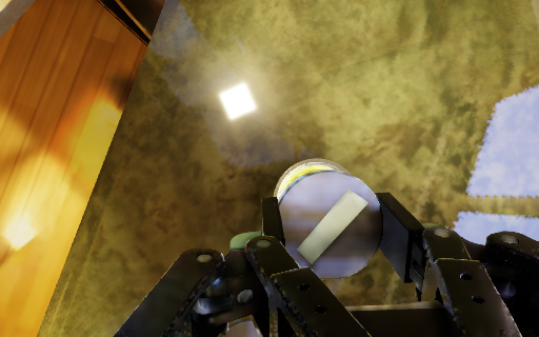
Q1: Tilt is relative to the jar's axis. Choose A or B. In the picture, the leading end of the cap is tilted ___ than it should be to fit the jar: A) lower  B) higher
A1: B
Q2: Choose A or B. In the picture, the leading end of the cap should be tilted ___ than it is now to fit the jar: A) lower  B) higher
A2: A
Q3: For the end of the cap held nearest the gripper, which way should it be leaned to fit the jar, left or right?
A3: left
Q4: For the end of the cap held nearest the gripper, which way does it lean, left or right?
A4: right
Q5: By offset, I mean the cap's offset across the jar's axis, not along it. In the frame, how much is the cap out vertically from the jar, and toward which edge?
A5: 7.8 mm, toward the bottom edge
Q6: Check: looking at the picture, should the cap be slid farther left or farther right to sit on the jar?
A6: Farther left
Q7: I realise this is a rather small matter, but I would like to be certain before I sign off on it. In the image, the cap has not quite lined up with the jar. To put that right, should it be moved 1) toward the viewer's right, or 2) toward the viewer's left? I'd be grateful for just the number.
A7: 2
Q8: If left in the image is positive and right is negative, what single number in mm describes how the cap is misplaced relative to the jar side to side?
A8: -2.5 mm
